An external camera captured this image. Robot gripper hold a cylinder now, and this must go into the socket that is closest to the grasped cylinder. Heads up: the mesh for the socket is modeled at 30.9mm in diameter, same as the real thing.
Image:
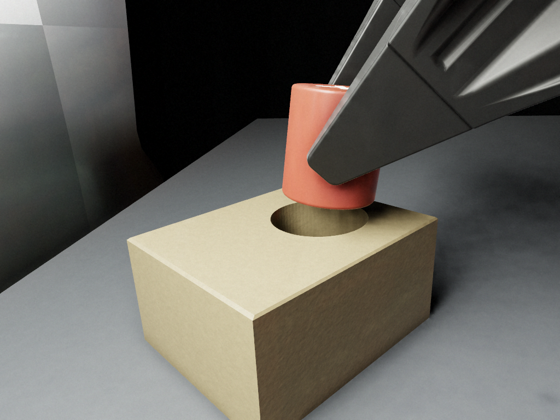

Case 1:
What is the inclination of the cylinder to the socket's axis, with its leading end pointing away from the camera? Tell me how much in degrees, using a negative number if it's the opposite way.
-2

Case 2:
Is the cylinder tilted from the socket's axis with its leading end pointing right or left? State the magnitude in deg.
left, 7°

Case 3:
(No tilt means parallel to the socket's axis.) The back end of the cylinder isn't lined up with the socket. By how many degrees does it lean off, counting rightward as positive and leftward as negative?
+7°
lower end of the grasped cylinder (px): (328, 195)
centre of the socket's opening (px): (319, 216)
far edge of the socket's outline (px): (319, 200)
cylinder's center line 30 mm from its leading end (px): (339, 95)
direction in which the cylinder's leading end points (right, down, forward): [-0.07, 0.94, 0.32]
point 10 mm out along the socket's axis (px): (318, 186)
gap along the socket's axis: 7.3 mm
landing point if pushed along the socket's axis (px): (328, 217)
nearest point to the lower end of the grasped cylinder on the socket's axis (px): (318, 194)
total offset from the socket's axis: 3.0 mm
